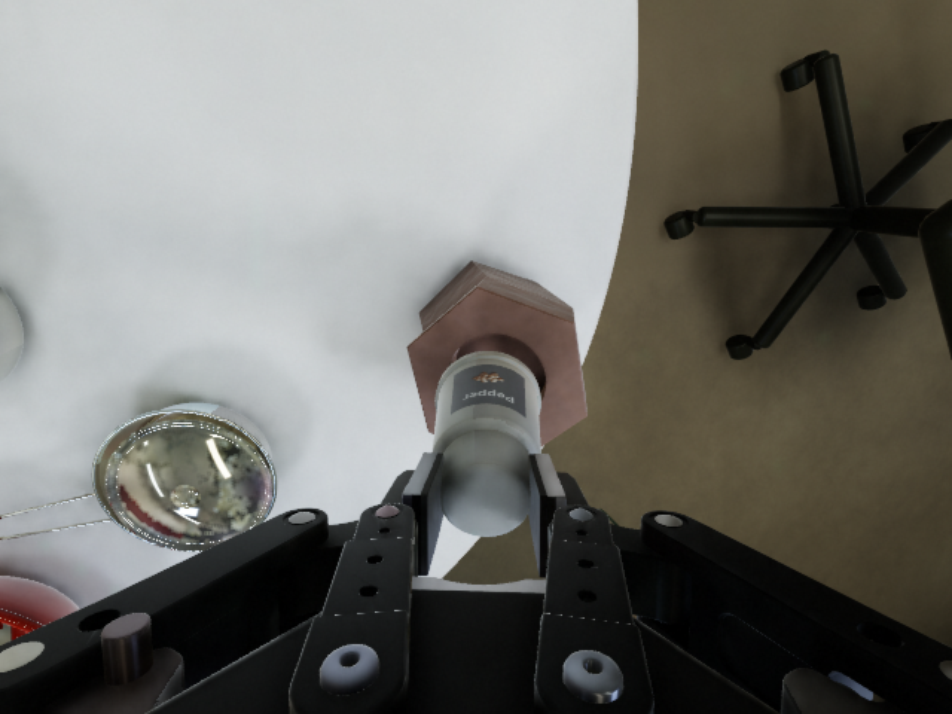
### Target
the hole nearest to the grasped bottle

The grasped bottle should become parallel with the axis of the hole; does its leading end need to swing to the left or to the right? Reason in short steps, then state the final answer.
Leading end at (488, 398)
50 mm back along its center line: (486, 463)
If it were straight, that would be at (465, 457)
The difference has a component of 21.4 px to the right
At about 2.9 px/mm, that's 21.4 / 2.9 = 7.4 mm
Its back end leans asin(7.4 / 50) = 9° that way, so its leading end points to the left
Final answer: right

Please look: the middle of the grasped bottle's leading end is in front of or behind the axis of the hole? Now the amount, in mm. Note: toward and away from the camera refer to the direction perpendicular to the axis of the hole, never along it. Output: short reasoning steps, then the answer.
Leading end at (488, 398), hole at (495, 381)
Gap along the axis ≈ 21.9 mm
Pushed straight in, it lands at (495, 380)
Its miss has a component of 0.5 px toward the viewer
Scale that way ≈ 1.88 px/mm
Offset = 0.5 / 1.88 = 0.3 mm
Final answer: 0.3 mm in front

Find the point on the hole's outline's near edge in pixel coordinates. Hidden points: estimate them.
(512, 337)

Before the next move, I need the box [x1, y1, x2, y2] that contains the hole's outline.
[447, 333, 545, 426]

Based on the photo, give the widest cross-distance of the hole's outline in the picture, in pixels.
100

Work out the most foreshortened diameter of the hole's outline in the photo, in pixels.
91

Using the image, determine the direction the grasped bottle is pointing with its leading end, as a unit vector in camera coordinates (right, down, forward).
[0.04, -0.37, 0.93]

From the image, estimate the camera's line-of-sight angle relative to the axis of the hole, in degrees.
23

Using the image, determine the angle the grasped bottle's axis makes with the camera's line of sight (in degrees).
27
